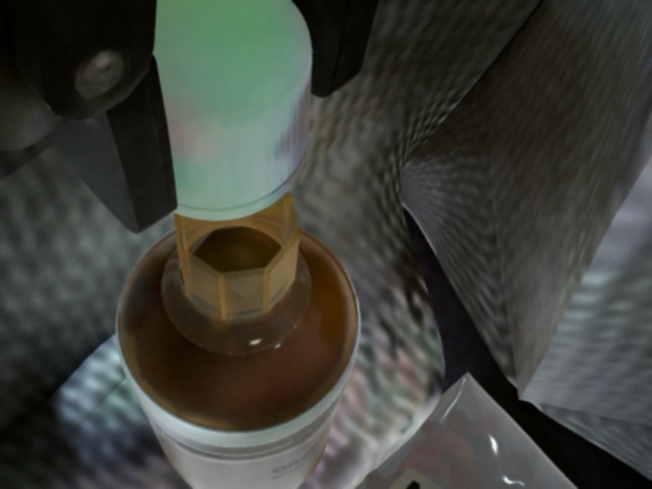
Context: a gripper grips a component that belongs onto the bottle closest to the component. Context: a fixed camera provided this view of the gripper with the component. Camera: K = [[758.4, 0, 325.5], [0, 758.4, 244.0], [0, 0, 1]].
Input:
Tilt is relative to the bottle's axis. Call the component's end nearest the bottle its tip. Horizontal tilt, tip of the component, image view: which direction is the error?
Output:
Right

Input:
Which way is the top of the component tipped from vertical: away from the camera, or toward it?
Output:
away

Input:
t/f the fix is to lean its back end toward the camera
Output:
true

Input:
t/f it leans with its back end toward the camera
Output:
false

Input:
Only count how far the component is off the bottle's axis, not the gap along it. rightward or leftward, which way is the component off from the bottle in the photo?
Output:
leftward
